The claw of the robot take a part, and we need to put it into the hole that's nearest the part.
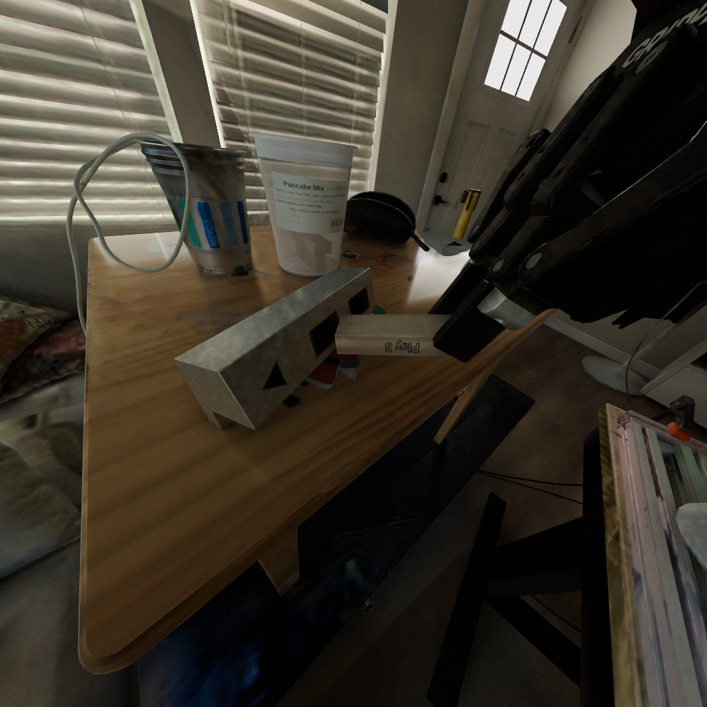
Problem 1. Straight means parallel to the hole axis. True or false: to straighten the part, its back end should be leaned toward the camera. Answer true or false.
true
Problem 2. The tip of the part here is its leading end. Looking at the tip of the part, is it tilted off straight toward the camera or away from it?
Toward
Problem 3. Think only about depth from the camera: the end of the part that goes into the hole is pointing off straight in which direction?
Toward the camera
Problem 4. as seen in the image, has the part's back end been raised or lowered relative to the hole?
it's been raised.
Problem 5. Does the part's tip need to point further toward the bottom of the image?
No
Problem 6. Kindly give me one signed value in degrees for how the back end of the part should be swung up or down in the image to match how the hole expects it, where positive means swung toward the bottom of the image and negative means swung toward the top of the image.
+5°
